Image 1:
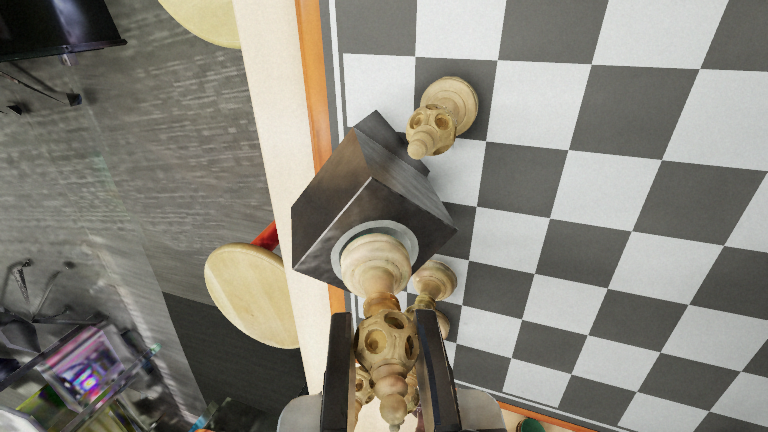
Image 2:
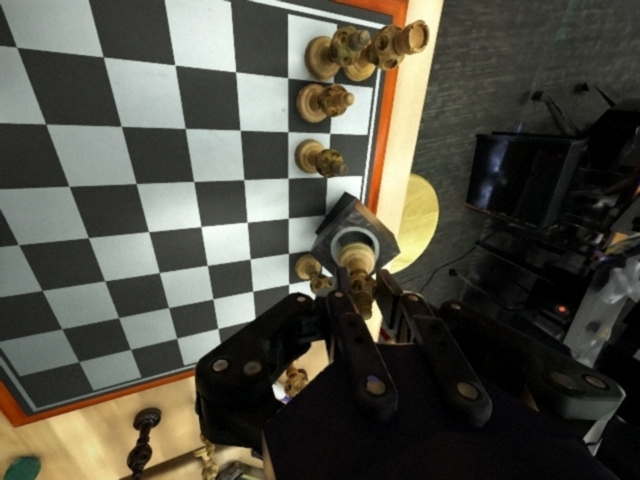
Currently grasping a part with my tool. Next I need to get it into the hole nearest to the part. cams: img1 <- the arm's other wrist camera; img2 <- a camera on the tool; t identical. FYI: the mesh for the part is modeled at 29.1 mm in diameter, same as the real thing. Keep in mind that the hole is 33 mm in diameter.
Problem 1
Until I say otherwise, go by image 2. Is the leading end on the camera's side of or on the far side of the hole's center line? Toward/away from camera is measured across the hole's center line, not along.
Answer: Far side

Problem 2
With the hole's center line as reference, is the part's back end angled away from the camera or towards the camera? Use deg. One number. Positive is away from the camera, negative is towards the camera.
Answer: 5

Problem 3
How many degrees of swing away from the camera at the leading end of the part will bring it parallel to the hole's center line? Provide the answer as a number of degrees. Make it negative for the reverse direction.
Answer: 5

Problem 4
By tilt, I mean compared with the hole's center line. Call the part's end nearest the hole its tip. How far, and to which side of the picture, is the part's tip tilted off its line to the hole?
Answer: 7° to the left

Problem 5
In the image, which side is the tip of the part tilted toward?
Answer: Left
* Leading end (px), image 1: [375, 259]
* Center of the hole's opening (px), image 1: [375, 256]
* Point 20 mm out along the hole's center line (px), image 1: [385, 289]
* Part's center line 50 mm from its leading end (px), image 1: [385, 360]
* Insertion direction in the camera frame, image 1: [-0.21, -0.58, 0.78]
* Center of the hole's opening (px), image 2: [354, 249]
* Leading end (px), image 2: [355, 257]
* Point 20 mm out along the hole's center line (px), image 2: [354, 259]
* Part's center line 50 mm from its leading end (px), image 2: [363, 295]
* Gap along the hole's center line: 6.2 mm
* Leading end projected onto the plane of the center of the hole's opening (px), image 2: [356, 254]
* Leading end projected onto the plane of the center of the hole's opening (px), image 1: [372, 249]

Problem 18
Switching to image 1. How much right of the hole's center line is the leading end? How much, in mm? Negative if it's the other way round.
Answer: -0.6
